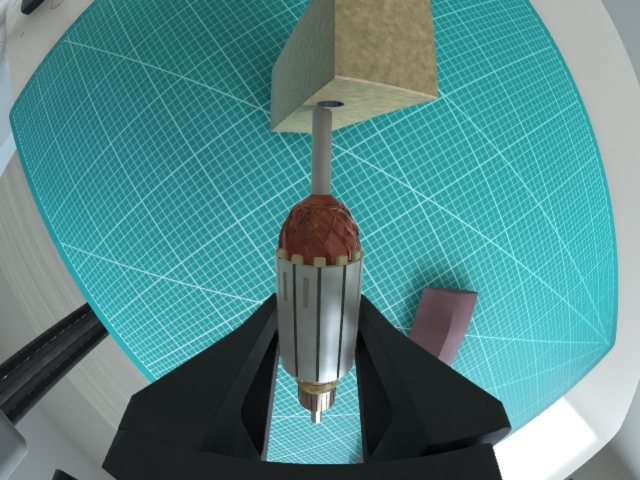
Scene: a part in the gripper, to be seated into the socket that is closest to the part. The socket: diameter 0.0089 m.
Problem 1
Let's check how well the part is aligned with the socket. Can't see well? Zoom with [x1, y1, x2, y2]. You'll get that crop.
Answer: [280, 80, 390, 190]
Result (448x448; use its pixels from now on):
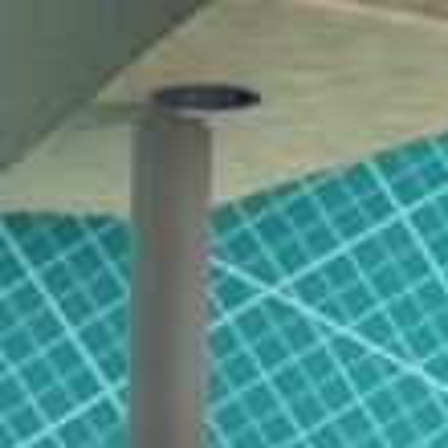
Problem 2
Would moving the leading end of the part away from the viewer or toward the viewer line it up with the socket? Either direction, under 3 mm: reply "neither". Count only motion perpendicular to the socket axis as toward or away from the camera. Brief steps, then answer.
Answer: Leading end at (172, 120), socket at (205, 98)
Gap along the axis ≈ 1.5 mm
Pushed straight in, it lands at (172, 103)
Its miss has a component of 5.7 px away from the viewer
Scale that way ≈ 2.9 px/mm
Offset = 5.7 / 2.9 = 2.0 mm
Final answer: neither
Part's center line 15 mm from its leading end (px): (168, 300)
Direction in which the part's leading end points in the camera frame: [0.02, -0.96, -0.28]
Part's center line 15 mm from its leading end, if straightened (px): (169, 299)
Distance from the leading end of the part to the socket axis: 3.3 mm
